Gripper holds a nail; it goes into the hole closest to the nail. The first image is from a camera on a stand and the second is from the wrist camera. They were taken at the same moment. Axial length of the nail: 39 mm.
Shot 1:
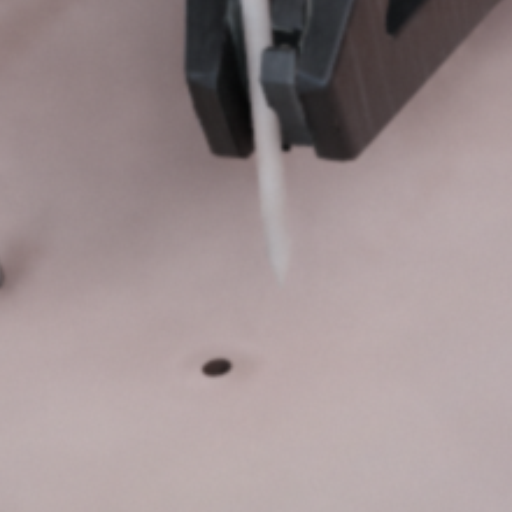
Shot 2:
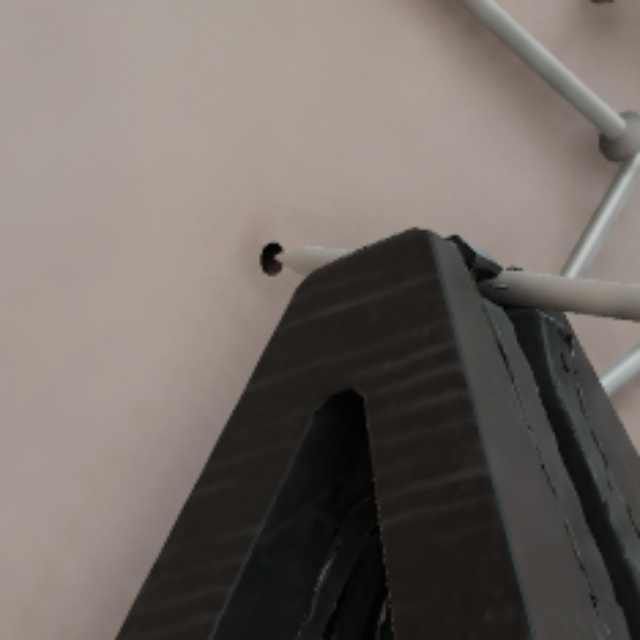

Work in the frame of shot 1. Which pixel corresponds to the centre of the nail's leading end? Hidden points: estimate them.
[281, 286]
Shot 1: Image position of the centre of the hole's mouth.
[216, 367]
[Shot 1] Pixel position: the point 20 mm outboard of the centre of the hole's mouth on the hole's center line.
[171, 155]
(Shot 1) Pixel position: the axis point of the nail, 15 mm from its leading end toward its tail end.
[266, 119]
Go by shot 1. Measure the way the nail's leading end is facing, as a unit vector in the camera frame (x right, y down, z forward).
[0.12, 0.86, 0.49]
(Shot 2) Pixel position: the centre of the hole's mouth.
[272, 259]
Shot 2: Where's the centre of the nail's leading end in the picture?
[277, 257]
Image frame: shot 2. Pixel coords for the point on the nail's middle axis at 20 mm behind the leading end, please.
[489, 284]
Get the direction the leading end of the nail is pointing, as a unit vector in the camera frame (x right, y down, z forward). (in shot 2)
[-0.62, -0.02, 0.79]
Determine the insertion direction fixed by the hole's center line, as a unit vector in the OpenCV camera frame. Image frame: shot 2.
[-0.68, -0.03, 0.73]
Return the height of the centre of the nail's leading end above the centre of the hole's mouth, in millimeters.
7.1
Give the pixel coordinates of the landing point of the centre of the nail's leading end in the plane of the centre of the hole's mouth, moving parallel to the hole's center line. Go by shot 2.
[207, 248]
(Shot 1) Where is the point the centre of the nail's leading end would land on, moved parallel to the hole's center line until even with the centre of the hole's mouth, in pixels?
[295, 359]
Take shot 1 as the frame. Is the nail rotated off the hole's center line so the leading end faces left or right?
left
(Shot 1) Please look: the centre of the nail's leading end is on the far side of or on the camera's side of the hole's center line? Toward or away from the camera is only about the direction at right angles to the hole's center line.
camera's side
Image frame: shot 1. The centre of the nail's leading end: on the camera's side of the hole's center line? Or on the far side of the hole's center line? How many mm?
1.0 mm to the camera's side
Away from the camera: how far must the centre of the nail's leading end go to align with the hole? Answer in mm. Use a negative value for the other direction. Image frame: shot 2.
6.4
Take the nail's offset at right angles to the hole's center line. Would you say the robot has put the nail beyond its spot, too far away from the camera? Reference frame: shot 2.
No
